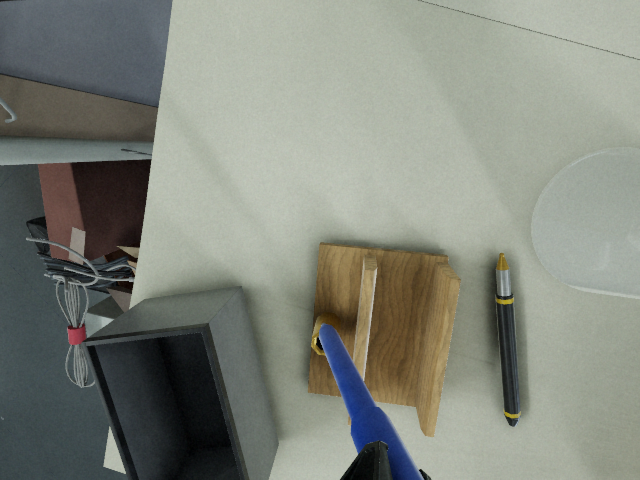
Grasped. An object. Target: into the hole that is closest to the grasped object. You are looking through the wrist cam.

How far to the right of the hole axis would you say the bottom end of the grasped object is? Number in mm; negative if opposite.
-3.4
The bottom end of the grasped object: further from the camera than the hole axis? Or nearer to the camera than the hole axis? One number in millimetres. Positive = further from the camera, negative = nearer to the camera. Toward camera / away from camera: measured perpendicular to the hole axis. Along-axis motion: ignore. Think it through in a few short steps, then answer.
Leading end at (323, 324), hole at (325, 343)
Gap along the axis ≈ 3.9 mm
Pushed straight in, it lands at (323, 321)
Its miss has a component of 20.8 px nearer to the camera
Scale that way ≈ 1.48 px/mm
Offset = 20.8 / 1.48 = 14.1 mm
=> -14.1
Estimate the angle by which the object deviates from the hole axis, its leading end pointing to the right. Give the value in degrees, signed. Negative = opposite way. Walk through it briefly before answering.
Leading end at (323, 324)
50 mm back along its center line: (340, 362)
If it were straight, that would be at (313, 371)
The difference has a component of 25.3 px to the right
At about 2.12 px/mm, that's 25.3 / 2.12 = 11.9 mm
Its back end leans asin(11.9 / 50) = 14° that way, so its leading end points to the left
=> -14
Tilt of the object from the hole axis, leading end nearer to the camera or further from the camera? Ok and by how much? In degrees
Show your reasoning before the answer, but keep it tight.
Leading end at (323, 324)
50 mm back along its center line: (340, 362)
If it were straight, that would be at (313, 371)
The difference has a component of 12.8 px nearer to the camera
At about 1.88 px/mm, that's 12.8 / 1.88 = 6.8 mm
Its back end leans asin(6.8 / 50) = 8° that way, so its leading end points further from the camera
=> 8° further
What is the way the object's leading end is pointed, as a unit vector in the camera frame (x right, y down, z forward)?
[-0.16, -0.14, 0.98]
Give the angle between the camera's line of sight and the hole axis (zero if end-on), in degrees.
29
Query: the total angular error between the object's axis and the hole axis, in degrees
16
